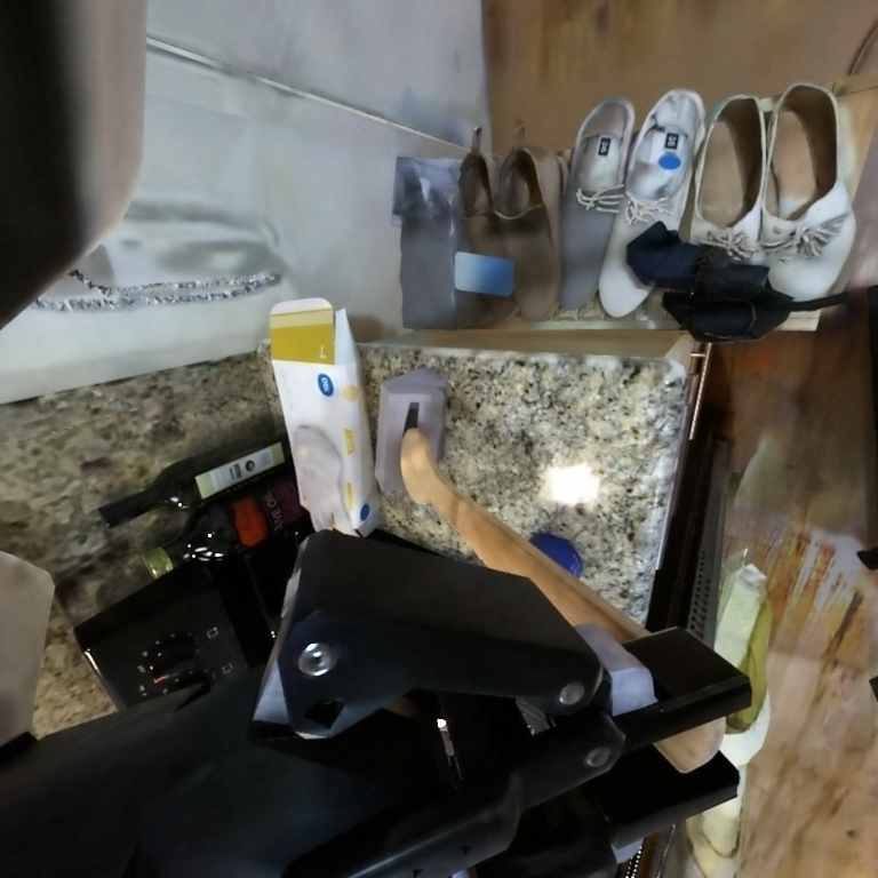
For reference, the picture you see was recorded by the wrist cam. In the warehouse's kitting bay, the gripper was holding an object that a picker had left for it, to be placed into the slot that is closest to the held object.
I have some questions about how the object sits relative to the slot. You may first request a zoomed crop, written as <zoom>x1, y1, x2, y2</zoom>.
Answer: <zoom>240, 380, 520, 660</zoom>
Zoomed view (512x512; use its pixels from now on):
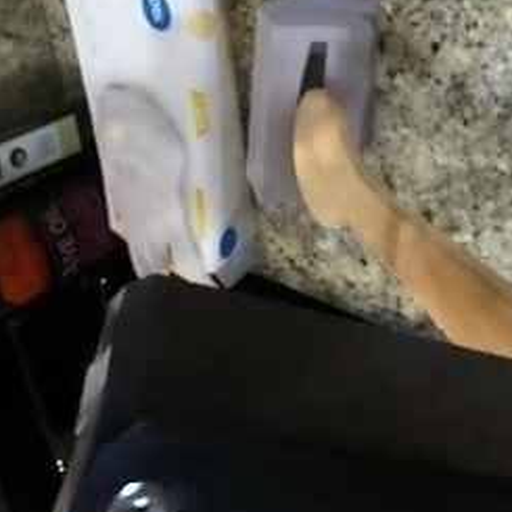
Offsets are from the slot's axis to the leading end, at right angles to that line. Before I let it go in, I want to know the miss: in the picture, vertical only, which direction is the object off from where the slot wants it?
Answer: Down
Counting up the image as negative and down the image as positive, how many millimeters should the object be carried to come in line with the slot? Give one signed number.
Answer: -9.3 mm
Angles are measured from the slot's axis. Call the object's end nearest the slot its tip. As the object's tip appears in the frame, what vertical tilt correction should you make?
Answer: Tip tilted up
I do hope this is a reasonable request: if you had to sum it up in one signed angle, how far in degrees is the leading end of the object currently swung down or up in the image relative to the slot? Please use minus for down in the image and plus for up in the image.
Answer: -9.2°
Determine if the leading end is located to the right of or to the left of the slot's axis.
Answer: Left
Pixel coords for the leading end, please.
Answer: [297, 135]
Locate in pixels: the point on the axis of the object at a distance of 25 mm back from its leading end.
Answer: [310, 147]
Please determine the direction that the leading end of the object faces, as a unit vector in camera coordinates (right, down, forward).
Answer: [-0.33, -0.21, 0.92]
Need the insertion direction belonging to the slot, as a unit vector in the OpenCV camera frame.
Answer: [-0.34, -0.36, 0.87]
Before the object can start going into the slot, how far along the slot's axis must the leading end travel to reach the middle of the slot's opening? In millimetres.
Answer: 8.0 mm
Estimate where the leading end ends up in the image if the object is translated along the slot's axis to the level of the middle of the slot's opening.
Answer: [294, 129]
